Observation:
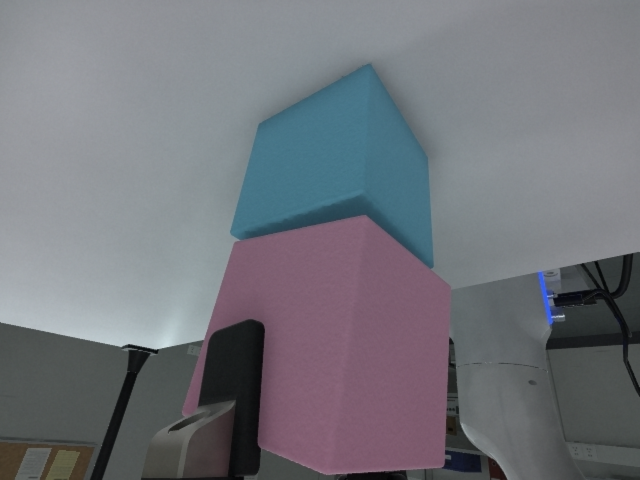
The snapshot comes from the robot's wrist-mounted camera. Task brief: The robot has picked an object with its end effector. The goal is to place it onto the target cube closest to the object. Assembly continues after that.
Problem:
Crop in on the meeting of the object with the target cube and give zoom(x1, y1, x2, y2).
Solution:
zoom(120, 100, 500, 480)
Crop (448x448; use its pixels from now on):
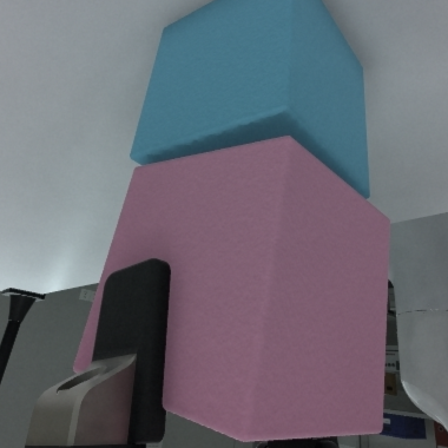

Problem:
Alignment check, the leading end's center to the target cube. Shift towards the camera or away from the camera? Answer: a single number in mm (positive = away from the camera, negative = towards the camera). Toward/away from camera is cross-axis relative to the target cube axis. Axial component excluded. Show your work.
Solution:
Leading end at (262, 192), target cube at (252, 179)
Gap along the axis ≈ 5.7 mm
Pushed straight on, it lands at (264, 176)
Its miss has a component of 4.3 px towards the camera
Scale that way ≈ 1.34 px/mm
Offset = 4.3 / 1.34 = 3.2 mm
Answer: 3.2

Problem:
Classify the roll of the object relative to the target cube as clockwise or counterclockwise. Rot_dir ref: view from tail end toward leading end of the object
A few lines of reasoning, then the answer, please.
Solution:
Across its leading end, its midline runs from (198, 198) to (350, 183)
Matched to the target cube, that would run from (194, 196) to (352, 185)
So it's rolled about 4° counterclockwise
Answer: Counterclockwise

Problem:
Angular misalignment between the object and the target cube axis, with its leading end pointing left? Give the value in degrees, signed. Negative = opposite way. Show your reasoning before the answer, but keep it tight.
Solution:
Leading end at (262, 192)
50 mm back along its center line: (234, 359)
If it were straight, that would be at (249, 361)
The difference has a component of 14.7 px left
At about 3.68 px/mm, that's 14.7 / 3.68 = 4.0 mm
Its tail end leans asin(4.0 / 50) = 5° that way, so its leading end points right
Answer: -5

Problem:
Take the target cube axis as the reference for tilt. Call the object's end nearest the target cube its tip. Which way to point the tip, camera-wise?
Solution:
Away from the camera.

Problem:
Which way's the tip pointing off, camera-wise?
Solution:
Toward the camera.

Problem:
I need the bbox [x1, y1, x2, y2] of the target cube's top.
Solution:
[126, 106, 372, 221]

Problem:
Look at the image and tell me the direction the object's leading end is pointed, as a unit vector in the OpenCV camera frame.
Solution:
[0.18, -0.90, 0.39]

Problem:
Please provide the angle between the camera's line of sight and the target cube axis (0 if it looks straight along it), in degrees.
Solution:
64

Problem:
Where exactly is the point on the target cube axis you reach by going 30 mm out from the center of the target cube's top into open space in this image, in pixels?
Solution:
(244, 267)

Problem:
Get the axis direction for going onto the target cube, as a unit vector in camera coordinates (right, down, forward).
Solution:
[0.10, -0.88, 0.47]

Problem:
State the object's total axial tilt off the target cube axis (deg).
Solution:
7
